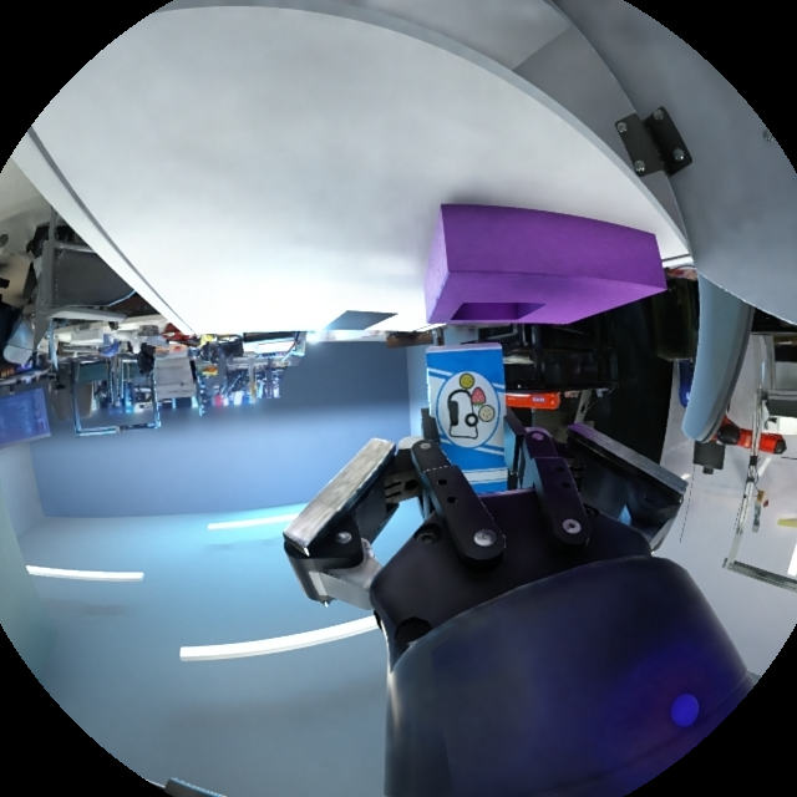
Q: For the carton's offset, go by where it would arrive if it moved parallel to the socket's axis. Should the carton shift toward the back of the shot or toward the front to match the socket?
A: Toward the front
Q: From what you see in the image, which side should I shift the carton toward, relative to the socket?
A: The right
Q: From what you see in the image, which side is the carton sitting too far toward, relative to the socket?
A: The left
